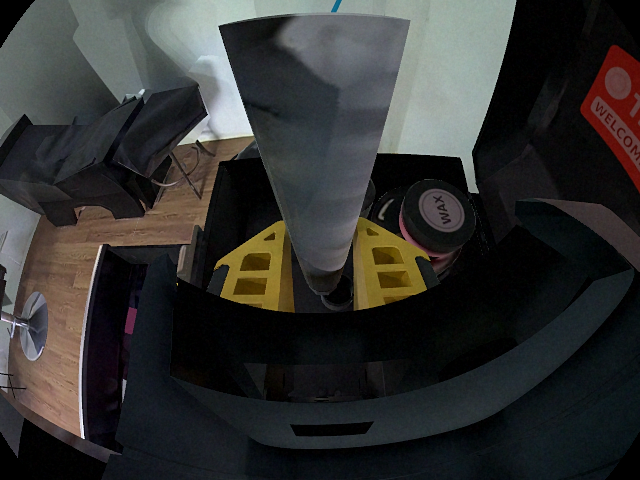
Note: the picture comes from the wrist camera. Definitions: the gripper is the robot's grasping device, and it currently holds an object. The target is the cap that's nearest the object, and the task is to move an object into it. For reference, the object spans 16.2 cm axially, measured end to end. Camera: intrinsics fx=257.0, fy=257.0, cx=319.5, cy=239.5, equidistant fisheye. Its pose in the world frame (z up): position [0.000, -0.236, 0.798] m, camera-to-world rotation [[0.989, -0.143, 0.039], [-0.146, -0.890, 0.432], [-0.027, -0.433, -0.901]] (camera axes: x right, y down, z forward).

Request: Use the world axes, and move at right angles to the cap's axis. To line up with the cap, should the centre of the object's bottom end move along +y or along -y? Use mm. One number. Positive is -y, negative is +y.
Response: 5.0
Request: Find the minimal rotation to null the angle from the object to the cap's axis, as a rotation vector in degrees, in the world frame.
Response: [-1, 0, 0]
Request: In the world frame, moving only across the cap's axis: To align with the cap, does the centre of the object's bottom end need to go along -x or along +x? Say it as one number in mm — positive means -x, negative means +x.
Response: -10.0
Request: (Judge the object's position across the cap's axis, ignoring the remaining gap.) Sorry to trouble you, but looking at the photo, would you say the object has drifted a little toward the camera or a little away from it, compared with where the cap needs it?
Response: away
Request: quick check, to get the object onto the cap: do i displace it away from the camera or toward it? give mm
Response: toward the camera, 2.8 mm
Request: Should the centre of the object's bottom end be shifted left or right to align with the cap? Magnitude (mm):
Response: 10.8 mm right
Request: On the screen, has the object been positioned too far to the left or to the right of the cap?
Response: It has been positioned too far to the left.
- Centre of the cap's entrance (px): (337, 288)
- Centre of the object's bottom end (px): (323, 281)
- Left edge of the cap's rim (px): (322, 288)
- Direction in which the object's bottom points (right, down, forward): [0.02, 0.42, 0.91]
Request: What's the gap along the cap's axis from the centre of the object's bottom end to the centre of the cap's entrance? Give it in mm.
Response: Unclear from nearly end-on: roughly 0 to 10 mm. A side view would settle it.
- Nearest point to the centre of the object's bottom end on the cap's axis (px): (338, 286)
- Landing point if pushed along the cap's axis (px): (323, 284)
